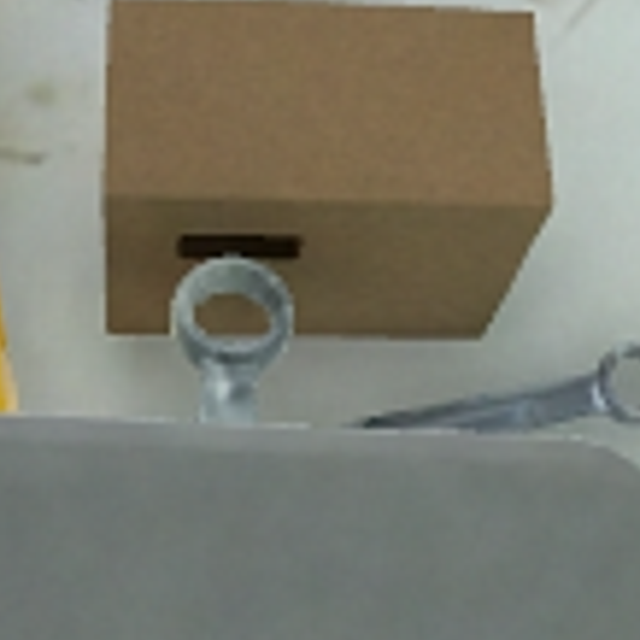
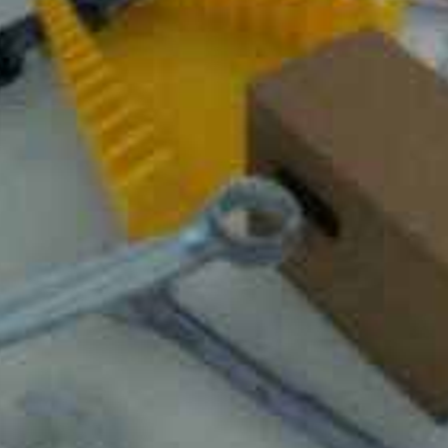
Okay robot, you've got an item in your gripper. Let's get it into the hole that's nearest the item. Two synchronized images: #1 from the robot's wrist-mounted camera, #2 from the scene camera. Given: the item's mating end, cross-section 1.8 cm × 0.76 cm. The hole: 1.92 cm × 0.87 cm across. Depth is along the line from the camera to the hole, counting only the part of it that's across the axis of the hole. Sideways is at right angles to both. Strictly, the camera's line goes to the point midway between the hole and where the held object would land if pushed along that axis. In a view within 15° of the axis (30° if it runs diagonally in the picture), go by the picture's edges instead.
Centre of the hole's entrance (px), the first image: (238, 247)
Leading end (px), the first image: (234, 266)
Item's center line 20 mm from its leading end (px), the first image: (228, 382)
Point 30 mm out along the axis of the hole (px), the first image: (241, 436)
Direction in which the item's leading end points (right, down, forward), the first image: [0.03, -0.86, 0.51]
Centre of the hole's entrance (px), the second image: (306, 201)
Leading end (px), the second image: (291, 206)
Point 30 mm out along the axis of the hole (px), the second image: (178, 277)
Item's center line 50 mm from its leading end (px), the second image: (51, 301)
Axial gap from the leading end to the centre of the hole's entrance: 3.1 mm
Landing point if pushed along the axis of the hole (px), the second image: (303, 199)
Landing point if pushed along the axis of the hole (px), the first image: (234, 248)

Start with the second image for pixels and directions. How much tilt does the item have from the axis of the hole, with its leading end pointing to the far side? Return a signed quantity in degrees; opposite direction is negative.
5

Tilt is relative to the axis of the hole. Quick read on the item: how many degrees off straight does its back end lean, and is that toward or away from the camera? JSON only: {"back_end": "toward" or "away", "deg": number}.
{"back_end": "toward", "deg": 5}

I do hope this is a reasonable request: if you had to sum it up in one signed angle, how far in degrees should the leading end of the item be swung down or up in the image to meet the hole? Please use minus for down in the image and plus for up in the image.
+7°
